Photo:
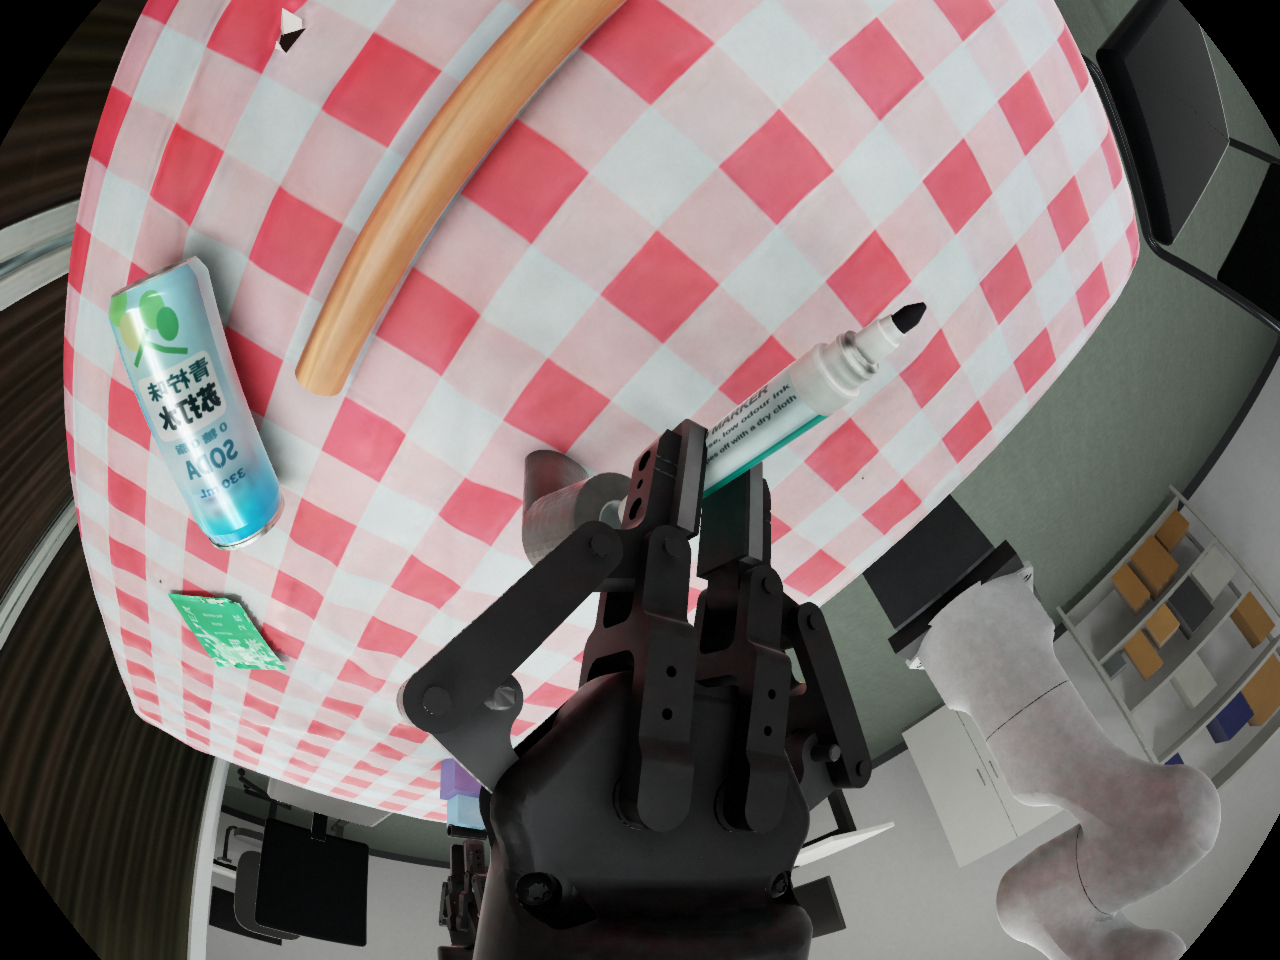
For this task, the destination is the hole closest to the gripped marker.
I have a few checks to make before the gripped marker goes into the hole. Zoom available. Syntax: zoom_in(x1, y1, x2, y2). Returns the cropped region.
zoom_in(570, 360, 850, 640)
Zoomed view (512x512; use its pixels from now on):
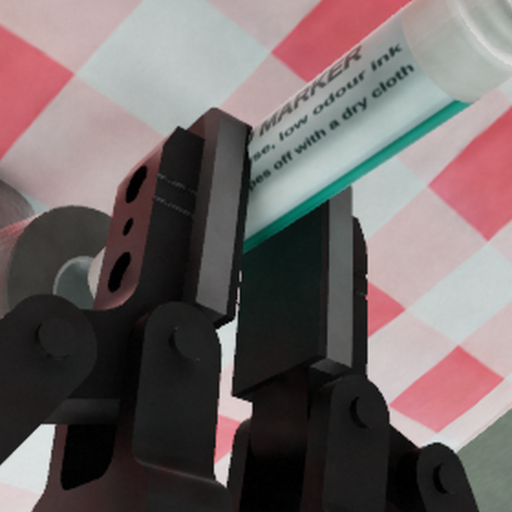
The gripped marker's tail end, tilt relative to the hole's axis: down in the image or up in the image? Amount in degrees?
up, 12.4°
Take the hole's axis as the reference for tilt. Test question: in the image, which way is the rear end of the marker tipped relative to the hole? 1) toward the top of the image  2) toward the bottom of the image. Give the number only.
1
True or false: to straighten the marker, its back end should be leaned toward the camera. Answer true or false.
false
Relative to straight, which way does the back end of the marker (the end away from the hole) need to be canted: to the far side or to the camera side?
Far side
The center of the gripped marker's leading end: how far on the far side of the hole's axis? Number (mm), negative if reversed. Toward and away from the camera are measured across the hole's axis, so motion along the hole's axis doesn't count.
-4.3
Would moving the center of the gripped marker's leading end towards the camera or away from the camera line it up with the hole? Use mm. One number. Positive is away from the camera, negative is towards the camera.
4.3
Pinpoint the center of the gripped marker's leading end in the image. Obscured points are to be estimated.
x=119, y=285
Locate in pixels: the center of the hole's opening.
x=88, y=298
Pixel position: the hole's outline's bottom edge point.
x=97, y=336
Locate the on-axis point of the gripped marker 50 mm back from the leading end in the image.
x=266, y=180
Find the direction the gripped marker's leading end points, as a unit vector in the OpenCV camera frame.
[-0.49, 0.40, 0.77]
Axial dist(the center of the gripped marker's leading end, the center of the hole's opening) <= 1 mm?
no
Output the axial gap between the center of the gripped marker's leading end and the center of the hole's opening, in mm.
16.7 mm
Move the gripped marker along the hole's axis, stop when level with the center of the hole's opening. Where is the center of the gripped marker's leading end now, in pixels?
x=72, y=297
